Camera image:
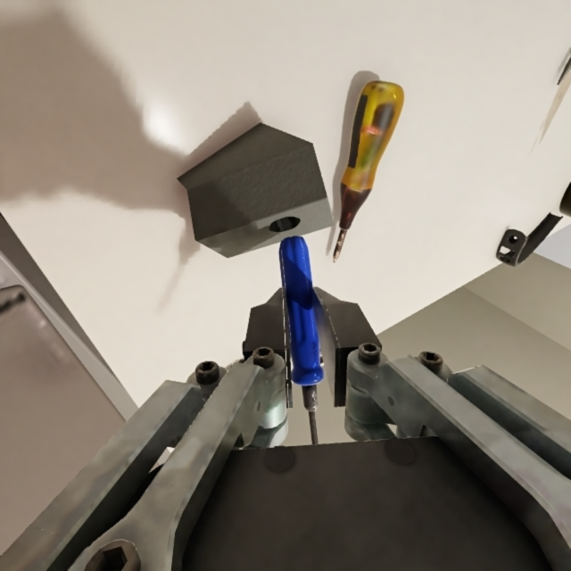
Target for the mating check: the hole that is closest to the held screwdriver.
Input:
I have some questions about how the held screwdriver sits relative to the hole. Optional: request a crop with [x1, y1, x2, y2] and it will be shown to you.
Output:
[220, 160, 400, 340]
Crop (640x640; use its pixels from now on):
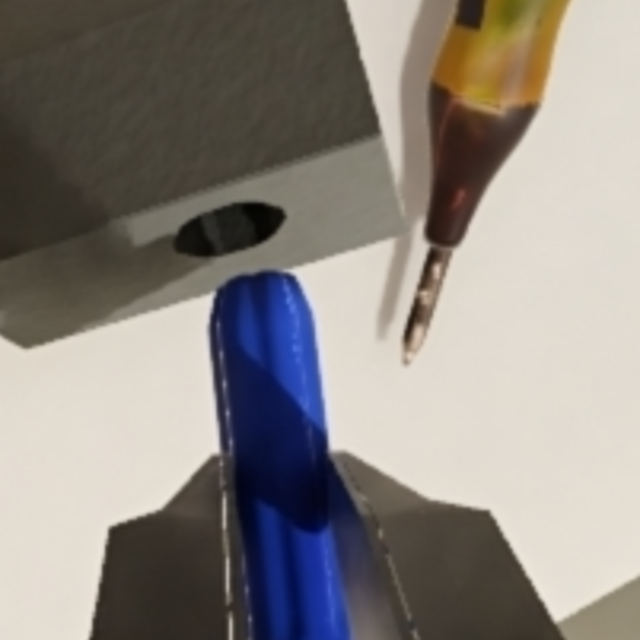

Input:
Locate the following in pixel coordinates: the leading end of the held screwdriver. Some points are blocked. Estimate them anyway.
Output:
(256, 277)

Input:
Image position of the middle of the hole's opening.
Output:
(228, 230)

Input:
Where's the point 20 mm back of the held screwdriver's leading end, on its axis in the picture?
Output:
(272, 425)

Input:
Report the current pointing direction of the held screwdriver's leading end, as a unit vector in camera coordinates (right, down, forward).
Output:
[-0.11, -0.99, 0.10]

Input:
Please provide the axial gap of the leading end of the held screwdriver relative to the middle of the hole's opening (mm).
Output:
8.5

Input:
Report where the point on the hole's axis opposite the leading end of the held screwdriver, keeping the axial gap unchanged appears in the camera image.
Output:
(241, 287)

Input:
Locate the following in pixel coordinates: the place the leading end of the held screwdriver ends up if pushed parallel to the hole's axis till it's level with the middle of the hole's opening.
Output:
(242, 220)

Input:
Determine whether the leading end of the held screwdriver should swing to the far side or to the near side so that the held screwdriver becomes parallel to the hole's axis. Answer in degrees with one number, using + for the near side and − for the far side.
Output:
-6

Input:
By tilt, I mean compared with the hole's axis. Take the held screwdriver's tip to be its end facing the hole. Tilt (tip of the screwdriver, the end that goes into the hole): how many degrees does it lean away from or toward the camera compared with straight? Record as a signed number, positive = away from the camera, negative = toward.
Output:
-6°

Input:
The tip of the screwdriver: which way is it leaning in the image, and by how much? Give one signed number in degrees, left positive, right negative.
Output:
-7°

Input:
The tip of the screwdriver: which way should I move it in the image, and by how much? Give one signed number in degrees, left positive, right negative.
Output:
7°

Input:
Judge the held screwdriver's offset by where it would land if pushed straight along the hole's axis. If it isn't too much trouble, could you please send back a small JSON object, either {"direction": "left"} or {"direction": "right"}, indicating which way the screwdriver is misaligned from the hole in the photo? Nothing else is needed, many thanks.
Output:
{"direction": "right"}

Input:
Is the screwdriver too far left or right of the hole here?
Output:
right

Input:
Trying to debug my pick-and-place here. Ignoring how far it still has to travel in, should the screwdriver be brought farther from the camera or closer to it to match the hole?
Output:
Farther

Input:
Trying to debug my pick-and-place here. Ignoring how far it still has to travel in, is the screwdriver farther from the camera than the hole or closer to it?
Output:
Closer

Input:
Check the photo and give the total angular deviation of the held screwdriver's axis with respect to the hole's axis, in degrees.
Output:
9
